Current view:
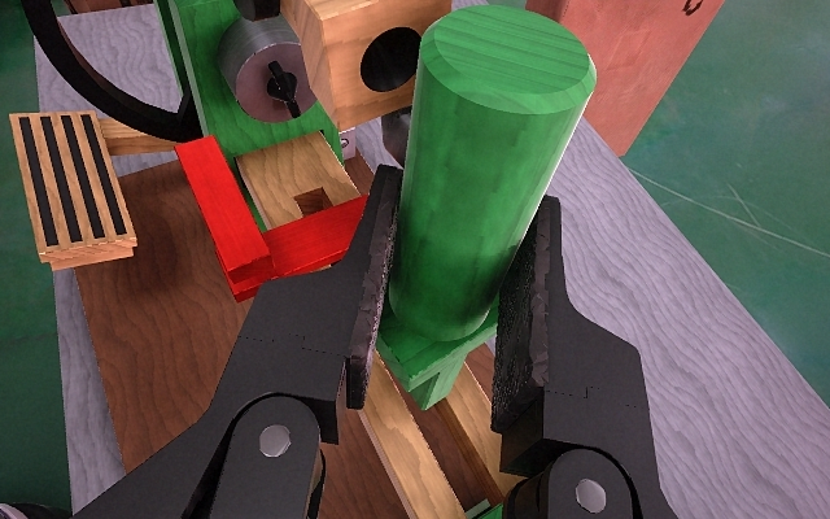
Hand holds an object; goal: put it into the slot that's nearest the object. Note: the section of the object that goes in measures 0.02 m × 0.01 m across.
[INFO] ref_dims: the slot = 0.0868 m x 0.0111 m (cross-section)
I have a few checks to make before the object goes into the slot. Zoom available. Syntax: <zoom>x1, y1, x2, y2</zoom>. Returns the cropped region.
<zoom>170, 59, 630, 519</zoom>
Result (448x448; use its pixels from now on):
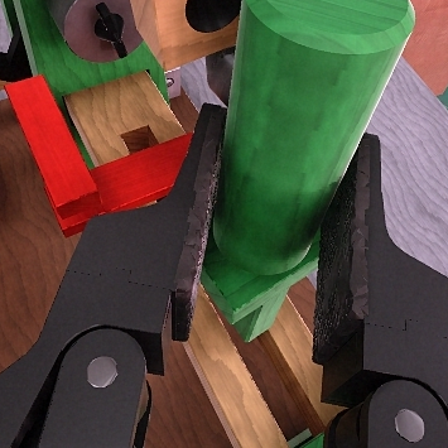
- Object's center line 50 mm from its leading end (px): (266, 216)
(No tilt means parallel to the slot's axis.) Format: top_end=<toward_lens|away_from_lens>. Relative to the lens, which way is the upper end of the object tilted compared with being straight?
top_end=away_from_lens
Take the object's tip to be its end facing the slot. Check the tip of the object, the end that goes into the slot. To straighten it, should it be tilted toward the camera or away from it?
Away from it
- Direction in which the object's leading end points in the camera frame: [-0.11, 0.58, 0.81]
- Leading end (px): (239, 307)
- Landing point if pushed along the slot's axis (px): (238, 311)
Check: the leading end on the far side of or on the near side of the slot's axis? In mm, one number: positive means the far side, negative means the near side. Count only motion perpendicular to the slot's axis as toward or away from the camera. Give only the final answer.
-2
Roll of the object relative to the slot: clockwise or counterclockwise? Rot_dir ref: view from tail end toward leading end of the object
Counterclockwise
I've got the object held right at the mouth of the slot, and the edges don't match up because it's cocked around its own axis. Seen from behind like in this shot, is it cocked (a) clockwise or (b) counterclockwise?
b
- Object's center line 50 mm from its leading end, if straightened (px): (262, 230)
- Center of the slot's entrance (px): (231, 302)
